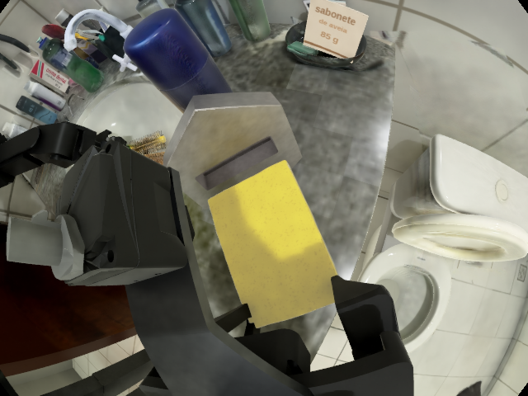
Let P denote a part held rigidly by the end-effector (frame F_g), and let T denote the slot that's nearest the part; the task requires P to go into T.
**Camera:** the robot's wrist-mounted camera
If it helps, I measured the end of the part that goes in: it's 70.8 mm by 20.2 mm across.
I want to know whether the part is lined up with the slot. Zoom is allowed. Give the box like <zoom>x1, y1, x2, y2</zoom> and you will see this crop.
<zoom>110, 60, 400, 350</zoom>
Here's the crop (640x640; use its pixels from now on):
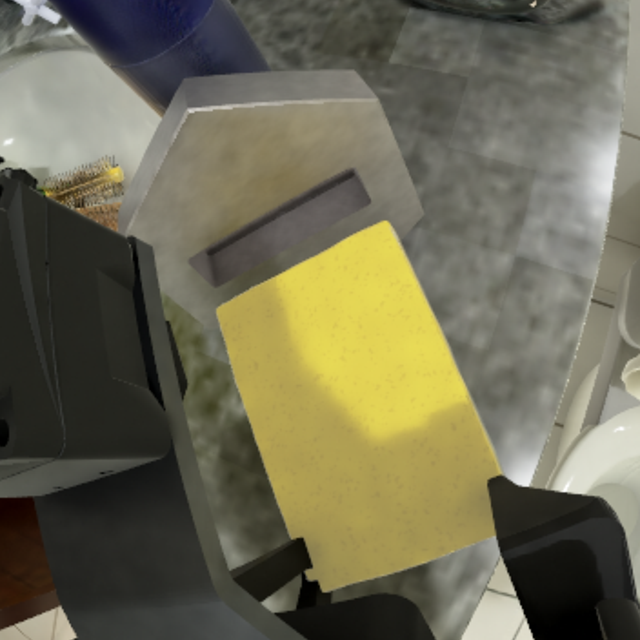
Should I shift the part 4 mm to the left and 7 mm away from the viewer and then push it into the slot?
Not yet. That move goes the wrong way. Swing the part's back end 17° toward the viewer, pivoting on its leading end. Turn it 4° clockwise, as seen from its back end. Shift the part 4 mm to the left and 7 mm toward the viewer. Then slide it straight in.
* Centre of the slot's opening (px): (279, 230)
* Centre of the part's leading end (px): (305, 270)
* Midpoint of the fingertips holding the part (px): (406, 520)
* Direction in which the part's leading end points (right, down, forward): [-0.35, -0.88, 0.33]
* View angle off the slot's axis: 43°
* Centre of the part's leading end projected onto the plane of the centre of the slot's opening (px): (293, 239)
